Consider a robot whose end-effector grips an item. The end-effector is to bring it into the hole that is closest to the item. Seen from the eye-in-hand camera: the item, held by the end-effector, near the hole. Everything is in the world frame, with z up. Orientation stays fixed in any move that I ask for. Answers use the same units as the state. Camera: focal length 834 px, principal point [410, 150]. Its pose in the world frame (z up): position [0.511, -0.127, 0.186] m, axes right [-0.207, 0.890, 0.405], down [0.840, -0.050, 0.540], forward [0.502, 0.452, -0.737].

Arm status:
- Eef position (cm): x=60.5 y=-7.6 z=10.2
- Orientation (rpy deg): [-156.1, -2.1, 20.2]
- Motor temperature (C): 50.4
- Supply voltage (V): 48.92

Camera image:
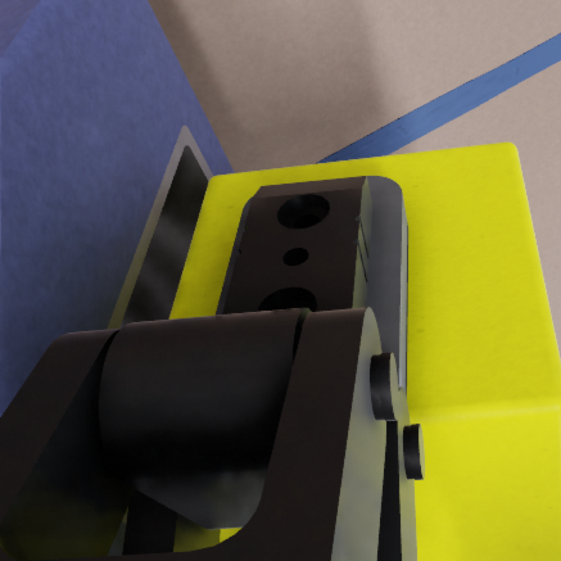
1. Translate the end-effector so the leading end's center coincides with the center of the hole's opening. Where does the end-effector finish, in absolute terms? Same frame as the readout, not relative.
x=61.1 y=-7.4 z=9.1
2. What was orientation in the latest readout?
[-156.1, -2.1, 20.2]
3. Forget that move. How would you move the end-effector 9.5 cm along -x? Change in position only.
x=-9.5 y=0.0 z=0.0
